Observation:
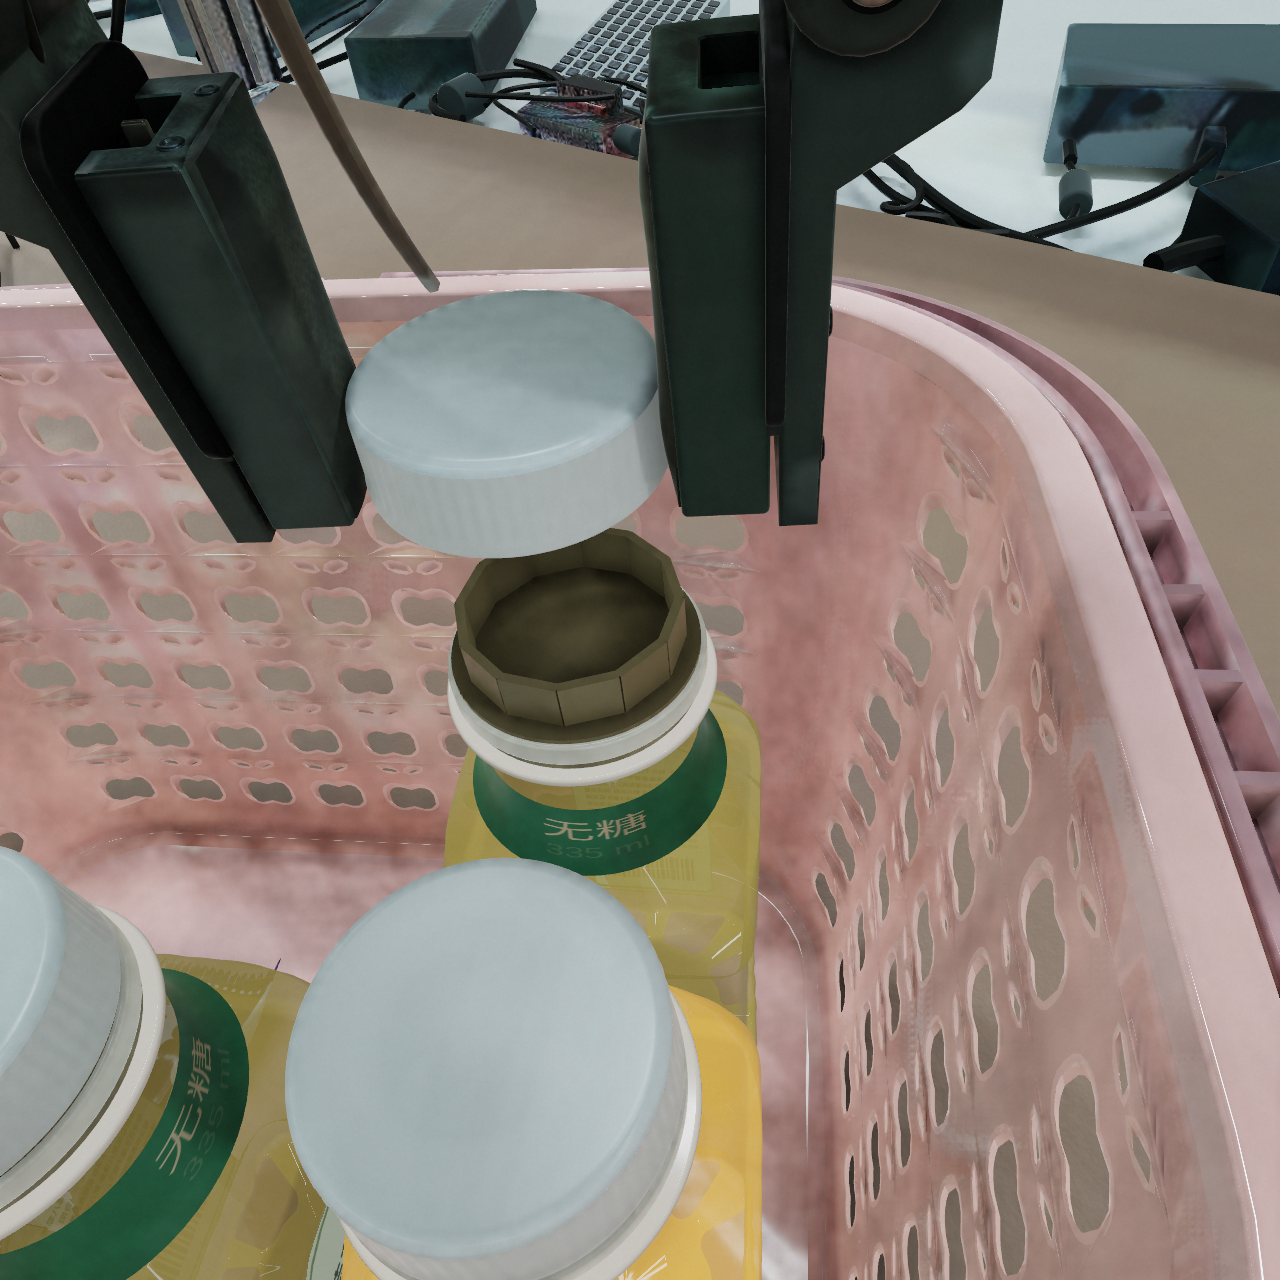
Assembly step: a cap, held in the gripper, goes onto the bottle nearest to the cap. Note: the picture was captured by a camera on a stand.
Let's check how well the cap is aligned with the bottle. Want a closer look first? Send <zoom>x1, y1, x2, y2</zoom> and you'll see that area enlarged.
<zoom>200, 230, 750, 780</zoom>
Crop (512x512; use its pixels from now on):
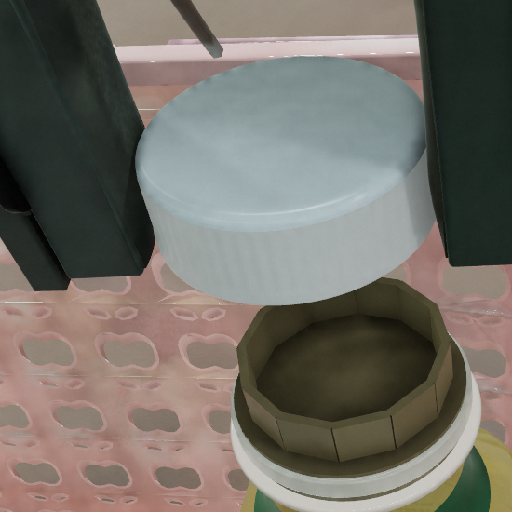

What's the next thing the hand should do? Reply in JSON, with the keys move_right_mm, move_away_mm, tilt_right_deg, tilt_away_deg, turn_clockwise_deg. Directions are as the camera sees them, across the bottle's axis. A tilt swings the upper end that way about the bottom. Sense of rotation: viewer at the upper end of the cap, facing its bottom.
{"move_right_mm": 2.4, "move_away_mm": -3.8, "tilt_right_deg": 0, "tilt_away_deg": 1, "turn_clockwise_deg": 0}
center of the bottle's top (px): [342, 343]
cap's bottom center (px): [298, 209]
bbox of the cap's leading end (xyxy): [158, 129, 439, 306]
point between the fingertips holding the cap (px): [305, 241]
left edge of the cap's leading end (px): [157, 236]
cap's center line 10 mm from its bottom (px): [284, 146]
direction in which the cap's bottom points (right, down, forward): [0.08, 0.66, 0.75]
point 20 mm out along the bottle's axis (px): [322, 241]
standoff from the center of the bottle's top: 23.3 mm
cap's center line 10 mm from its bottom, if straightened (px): [284, 145]
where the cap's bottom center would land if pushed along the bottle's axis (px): [324, 330]
